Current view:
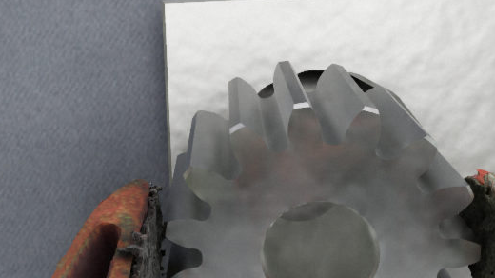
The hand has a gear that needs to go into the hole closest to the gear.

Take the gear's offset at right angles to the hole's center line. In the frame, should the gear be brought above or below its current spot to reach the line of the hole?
Below
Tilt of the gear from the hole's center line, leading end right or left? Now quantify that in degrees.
1 deg right
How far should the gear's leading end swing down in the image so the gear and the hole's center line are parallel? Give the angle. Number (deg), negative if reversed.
+11
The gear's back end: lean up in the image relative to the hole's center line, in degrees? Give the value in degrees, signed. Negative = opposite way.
-11
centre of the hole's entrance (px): (324, 177)
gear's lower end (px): (298, 179)
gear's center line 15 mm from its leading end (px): (309, 220)
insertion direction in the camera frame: [0.05, -0.04, 1.00]
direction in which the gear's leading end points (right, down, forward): [0.06, -0.24, 0.97]
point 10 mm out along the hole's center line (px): (333, 188)
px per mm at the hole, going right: 5.0
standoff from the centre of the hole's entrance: 18.8 mm
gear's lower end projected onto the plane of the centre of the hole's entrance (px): (286, 160)
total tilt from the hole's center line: 11 deg
